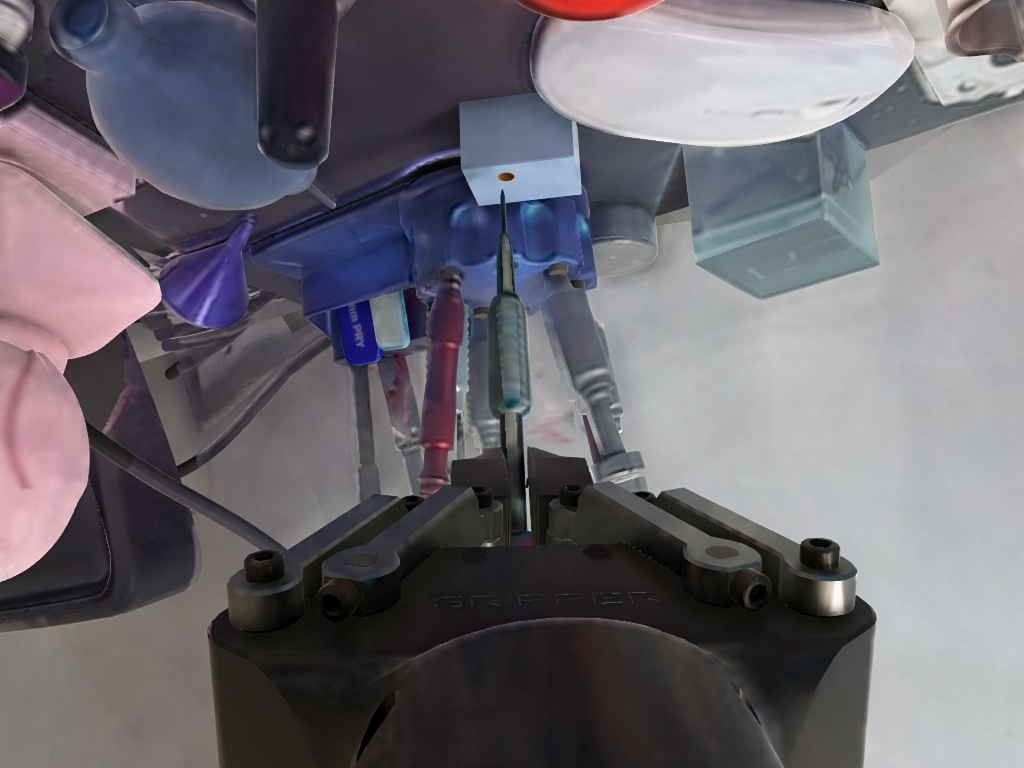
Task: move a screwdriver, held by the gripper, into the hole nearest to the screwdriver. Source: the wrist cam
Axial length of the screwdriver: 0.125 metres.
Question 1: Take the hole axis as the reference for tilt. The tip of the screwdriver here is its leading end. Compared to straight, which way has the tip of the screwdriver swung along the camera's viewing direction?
Away from the camera

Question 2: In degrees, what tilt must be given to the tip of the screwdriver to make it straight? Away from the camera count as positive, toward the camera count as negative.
-14.6°

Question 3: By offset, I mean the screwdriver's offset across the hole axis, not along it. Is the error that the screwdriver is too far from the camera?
No

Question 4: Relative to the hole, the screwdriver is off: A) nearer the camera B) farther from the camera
A

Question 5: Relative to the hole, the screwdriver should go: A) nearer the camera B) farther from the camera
B

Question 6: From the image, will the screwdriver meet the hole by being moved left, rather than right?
No

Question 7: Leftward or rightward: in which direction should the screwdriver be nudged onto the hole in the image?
Rightward

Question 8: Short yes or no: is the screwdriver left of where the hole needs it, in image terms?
Yes
